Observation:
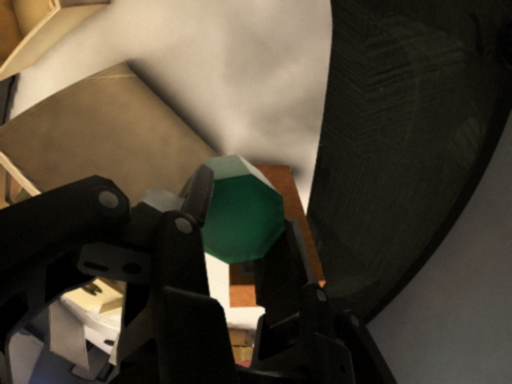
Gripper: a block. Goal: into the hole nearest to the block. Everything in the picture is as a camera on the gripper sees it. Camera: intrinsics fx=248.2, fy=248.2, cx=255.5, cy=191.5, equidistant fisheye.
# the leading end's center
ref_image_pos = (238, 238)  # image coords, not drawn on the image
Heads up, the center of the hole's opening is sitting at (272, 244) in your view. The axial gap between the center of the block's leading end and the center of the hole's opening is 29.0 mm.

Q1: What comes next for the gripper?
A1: Tilt the block's back end 12.3 degrees to the right and 16.9 degrees toward the viewer, pivoting on its leading end. Roll it 7.2 degrees clockwise, as seen from its back end. Shift the block 18.9 mm to the right and 23.2 mm away from the viewer. Then guide it straight in.

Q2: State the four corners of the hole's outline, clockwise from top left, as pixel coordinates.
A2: (240, 221), (295, 221), (307, 269), (244, 271)

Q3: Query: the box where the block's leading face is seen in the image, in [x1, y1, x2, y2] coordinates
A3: [217, 217, 266, 265]

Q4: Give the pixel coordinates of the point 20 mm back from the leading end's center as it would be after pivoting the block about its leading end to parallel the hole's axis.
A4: (240, 209)

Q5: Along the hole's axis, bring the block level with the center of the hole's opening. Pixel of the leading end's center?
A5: (237, 269)
